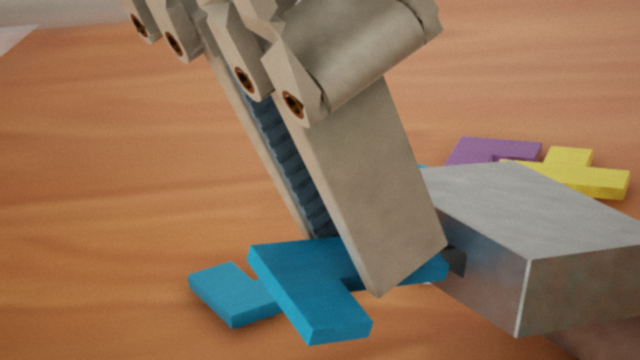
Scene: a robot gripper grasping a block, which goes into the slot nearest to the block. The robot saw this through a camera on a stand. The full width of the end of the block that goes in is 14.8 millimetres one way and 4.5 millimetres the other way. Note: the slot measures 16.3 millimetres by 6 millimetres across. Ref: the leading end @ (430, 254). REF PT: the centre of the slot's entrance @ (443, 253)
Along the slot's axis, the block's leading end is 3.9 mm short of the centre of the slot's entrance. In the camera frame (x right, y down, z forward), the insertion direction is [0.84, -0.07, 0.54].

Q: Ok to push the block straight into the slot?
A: Not yet. Turn the block 14° counterclockwise, as seen from its rear end. Then push it straight in.
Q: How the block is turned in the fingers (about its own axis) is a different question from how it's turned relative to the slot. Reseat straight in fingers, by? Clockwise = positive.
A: -16°
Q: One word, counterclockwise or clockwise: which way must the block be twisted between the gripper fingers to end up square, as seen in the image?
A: counterclockwise
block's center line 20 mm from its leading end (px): (358, 262)
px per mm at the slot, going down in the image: 4.3
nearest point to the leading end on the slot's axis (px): (430, 255)
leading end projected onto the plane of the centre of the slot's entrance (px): (443, 252)
